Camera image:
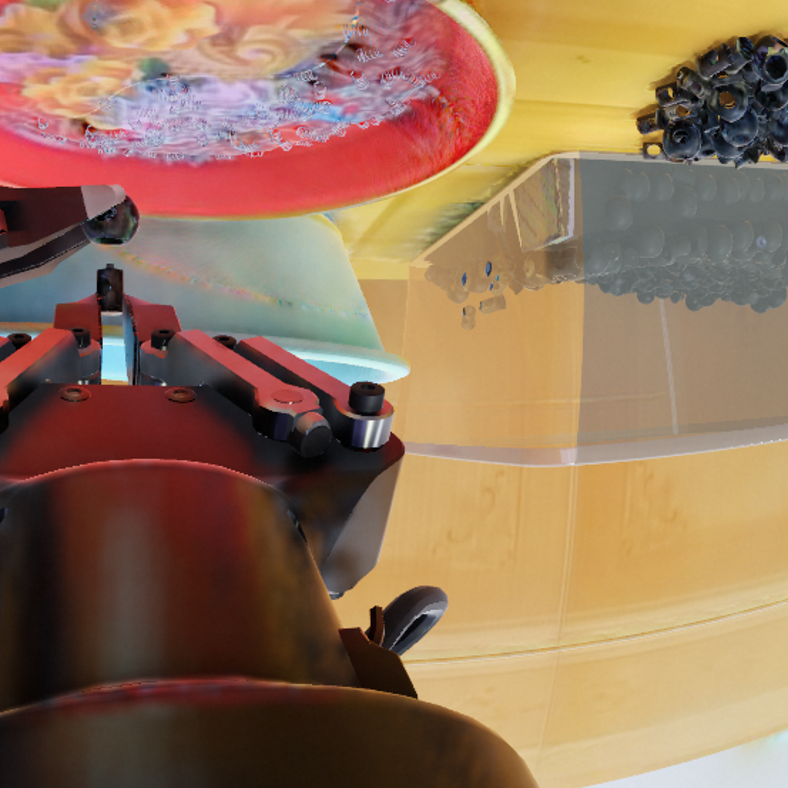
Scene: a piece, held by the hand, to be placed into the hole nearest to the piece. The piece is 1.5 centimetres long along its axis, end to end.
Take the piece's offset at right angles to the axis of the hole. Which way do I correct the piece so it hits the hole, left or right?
left

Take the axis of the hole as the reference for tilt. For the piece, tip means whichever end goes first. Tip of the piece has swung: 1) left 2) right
1

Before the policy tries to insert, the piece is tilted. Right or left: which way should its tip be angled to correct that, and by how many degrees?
Right, 4 degrees

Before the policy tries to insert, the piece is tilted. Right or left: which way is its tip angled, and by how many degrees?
Left, 4 degrees

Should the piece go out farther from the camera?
No
